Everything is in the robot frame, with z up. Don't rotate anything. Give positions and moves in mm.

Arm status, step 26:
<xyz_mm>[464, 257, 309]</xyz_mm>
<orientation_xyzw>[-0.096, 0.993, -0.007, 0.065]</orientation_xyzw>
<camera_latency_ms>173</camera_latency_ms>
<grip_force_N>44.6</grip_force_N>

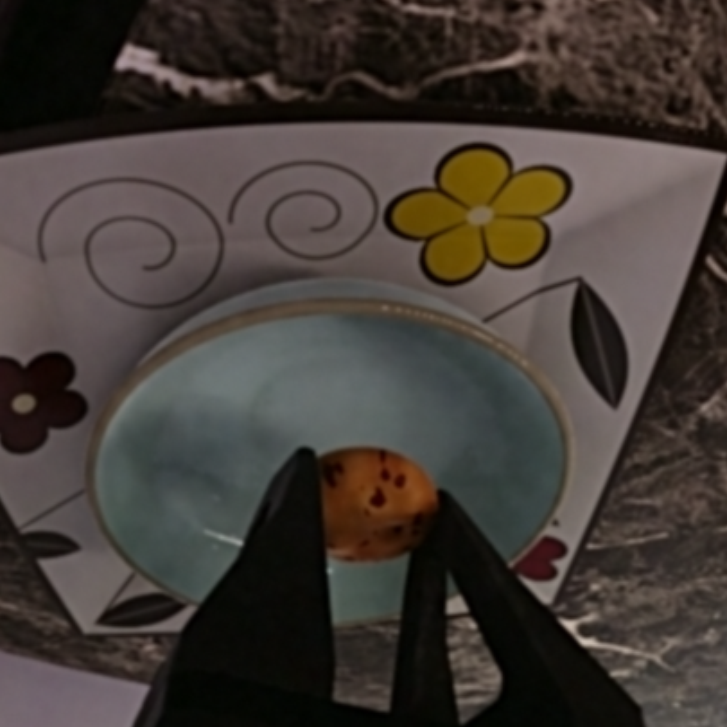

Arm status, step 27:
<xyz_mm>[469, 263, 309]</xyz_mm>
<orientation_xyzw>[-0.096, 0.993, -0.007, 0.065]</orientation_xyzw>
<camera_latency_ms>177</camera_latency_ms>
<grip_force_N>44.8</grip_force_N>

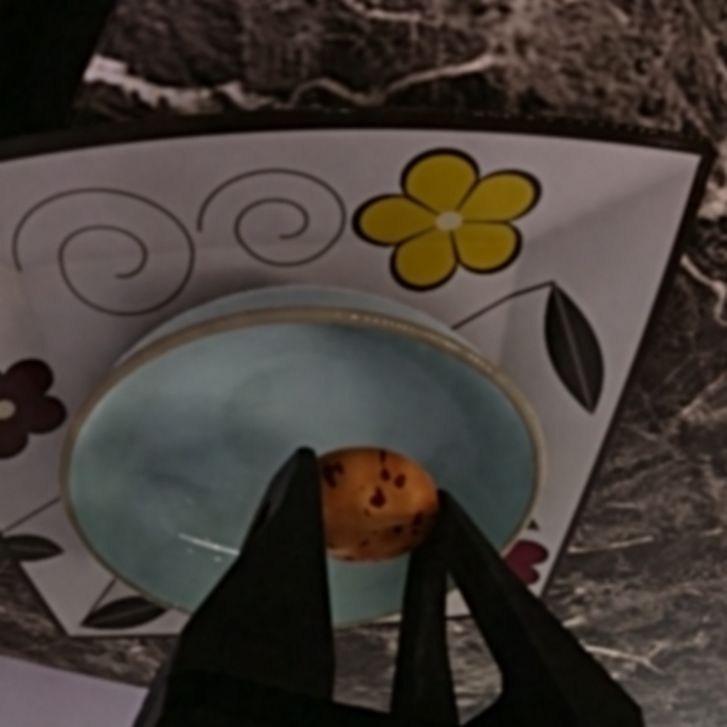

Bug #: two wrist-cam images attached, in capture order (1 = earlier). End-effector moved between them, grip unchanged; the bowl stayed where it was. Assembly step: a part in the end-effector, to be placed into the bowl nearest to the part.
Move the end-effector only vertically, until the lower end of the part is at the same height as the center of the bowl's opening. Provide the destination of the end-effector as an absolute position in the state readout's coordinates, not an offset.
[469, 263, 307]
